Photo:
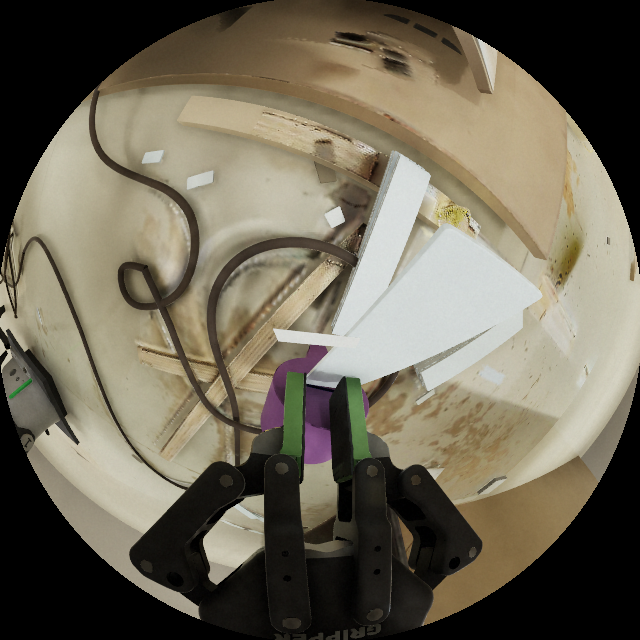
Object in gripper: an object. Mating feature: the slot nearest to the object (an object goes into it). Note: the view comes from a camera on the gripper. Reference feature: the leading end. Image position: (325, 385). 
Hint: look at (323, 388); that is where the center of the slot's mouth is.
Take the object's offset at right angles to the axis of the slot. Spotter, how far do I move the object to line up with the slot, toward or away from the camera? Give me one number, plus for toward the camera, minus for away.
+2 mm
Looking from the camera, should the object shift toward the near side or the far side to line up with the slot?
Near side
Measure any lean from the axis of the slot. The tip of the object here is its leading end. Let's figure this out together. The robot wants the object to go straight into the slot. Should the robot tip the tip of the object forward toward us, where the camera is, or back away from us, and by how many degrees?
Forward toward us, 39 degrees.
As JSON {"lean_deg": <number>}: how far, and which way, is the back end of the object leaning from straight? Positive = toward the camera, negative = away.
{"lean_deg": 39}
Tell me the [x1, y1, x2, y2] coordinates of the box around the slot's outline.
[299, 381, 346, 395]
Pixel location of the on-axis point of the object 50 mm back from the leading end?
(354, 368)
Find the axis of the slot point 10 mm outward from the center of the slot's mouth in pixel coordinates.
(329, 377)
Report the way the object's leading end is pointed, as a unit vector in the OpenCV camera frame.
[-0.23, 0.41, 0.88]
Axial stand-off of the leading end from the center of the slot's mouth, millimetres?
2 mm
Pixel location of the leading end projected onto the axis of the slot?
(324, 386)
